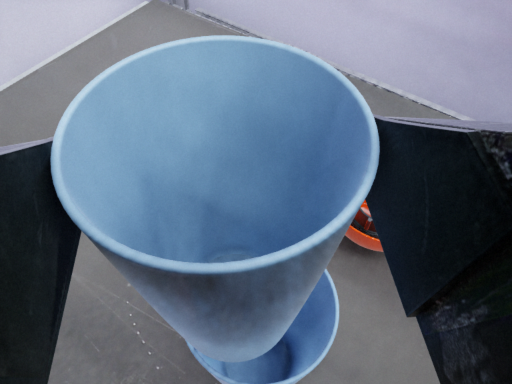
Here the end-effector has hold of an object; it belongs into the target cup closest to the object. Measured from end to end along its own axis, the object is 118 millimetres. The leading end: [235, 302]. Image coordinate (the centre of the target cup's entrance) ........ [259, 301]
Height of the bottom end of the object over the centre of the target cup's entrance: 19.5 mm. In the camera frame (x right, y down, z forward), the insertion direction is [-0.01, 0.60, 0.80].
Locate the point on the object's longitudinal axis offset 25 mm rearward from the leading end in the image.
[233, 281]
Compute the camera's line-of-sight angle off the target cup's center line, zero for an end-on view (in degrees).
21
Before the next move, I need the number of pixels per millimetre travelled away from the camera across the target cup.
1.8
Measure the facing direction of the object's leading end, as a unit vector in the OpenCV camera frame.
[-0.01, 0.60, 0.80]
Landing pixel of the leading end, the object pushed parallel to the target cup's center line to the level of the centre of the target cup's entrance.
[236, 316]
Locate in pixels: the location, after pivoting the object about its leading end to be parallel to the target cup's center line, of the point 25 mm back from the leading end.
[233, 281]
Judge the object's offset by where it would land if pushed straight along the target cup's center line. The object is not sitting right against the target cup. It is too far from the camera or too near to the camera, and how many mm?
Too near to the camera, by 8.0 mm.
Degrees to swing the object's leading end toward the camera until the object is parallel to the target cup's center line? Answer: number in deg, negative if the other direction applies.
0
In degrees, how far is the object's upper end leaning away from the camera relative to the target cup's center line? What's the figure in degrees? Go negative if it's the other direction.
0
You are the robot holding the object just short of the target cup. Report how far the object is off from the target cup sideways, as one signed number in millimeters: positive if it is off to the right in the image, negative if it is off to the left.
-12.5 mm
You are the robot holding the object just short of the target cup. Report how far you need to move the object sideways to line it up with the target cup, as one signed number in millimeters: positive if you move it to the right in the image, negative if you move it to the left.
+12.5 mm
